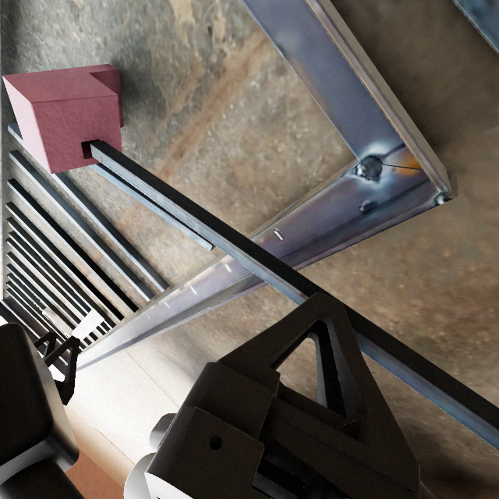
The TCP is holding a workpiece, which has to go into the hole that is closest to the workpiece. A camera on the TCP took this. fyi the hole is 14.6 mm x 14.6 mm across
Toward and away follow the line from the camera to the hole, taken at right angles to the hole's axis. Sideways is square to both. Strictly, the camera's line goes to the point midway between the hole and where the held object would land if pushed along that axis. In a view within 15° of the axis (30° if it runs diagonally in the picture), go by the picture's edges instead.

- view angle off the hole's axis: 37 degrees
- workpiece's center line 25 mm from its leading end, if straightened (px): (115, 164)
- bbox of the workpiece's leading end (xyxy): [89, 139, 105, 156]
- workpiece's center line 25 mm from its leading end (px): (117, 162)
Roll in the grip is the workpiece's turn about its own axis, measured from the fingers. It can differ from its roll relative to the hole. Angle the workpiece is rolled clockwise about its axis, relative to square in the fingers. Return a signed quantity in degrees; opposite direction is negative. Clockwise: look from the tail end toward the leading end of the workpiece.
0
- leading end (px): (97, 148)
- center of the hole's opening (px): (91, 149)
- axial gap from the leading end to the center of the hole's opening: 7.1 mm
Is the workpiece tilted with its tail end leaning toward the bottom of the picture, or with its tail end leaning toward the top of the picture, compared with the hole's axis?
up
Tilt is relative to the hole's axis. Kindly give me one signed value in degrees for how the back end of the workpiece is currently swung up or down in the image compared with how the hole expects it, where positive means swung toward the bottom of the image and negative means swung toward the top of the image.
-5°
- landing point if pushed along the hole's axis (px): (92, 143)
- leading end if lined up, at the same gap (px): (96, 153)
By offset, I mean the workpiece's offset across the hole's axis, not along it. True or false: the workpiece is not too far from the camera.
True
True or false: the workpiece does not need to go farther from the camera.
False
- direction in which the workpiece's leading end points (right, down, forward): [-0.77, -0.53, 0.35]
